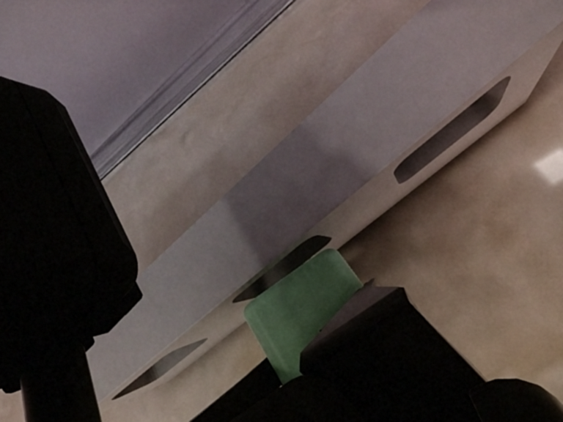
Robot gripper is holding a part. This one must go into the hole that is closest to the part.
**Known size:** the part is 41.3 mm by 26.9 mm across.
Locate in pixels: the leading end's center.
[290, 279]

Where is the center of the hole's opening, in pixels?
[283, 269]

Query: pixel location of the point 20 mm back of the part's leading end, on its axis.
[320, 325]

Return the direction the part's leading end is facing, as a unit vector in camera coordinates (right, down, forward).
[-0.54, -0.76, 0.36]

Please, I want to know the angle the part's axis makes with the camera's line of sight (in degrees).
80°

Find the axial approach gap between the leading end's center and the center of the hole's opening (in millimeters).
6 mm

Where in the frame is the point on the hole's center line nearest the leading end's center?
[291, 281]

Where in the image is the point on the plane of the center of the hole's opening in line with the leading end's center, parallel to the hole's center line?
[282, 267]

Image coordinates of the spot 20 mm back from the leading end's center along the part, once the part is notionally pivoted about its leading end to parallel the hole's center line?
[320, 325]

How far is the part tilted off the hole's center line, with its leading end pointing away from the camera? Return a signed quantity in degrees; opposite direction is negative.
0

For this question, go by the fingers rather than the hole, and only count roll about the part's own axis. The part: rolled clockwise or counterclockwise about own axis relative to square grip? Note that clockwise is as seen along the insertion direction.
Clockwise

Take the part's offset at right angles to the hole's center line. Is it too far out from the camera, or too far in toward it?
Too far in toward the camera, 6 mm.

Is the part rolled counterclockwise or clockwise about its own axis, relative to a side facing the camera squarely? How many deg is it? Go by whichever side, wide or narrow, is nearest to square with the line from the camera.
Counterclockwise, 5°

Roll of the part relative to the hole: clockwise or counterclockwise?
Clockwise

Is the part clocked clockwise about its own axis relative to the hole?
Yes
